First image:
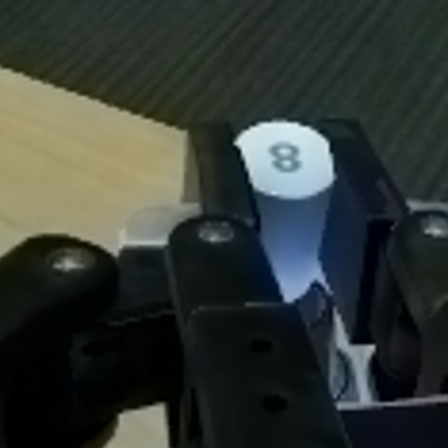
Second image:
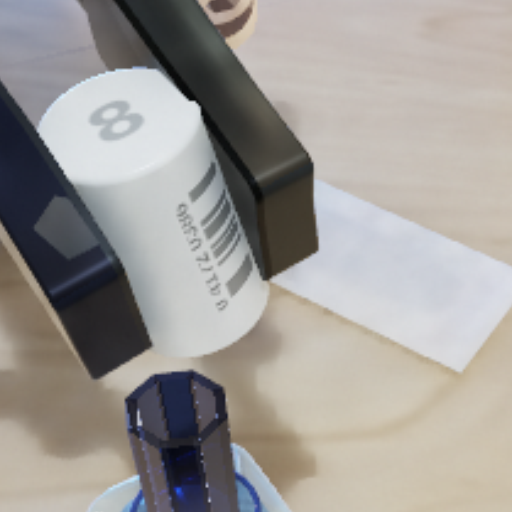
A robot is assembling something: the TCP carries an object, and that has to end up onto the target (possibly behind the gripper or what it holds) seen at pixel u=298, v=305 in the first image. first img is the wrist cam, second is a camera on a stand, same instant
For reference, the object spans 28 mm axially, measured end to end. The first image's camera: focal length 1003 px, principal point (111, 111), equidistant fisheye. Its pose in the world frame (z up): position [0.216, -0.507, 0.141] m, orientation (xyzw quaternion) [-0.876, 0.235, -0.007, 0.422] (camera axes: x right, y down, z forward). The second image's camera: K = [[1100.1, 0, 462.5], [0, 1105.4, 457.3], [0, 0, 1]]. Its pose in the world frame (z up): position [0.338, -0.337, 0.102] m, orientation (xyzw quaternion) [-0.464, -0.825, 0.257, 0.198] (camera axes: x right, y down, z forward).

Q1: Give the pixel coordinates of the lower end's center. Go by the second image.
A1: (197, 301)
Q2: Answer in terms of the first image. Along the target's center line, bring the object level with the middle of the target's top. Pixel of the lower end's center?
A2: (269, 316)
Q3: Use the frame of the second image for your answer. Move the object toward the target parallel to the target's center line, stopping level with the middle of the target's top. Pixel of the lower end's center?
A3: (208, 382)
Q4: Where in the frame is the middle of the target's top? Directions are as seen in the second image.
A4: (176, 408)
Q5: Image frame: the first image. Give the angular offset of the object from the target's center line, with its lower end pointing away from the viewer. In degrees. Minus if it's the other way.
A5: +2.0
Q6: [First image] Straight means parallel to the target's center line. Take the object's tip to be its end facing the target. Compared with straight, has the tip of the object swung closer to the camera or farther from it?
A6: farther
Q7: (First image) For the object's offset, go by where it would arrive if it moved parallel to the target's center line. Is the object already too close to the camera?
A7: Yes
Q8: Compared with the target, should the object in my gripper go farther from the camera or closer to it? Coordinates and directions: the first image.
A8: It should go farther from the camera.
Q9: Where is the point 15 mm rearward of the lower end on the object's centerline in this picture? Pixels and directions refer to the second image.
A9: (156, 211)
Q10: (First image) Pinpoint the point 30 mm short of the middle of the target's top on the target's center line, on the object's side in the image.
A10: (288, 195)
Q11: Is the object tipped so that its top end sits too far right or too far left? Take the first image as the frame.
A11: right
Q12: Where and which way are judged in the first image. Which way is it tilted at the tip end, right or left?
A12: left
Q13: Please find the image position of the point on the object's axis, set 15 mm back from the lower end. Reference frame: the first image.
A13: (275, 210)
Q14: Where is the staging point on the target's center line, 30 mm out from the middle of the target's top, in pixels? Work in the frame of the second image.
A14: (144, 229)
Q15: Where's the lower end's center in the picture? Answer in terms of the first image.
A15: (264, 266)
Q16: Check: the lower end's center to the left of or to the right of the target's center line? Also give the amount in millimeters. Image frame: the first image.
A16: Left, 5.5 mm
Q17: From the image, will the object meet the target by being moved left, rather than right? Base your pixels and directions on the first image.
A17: No
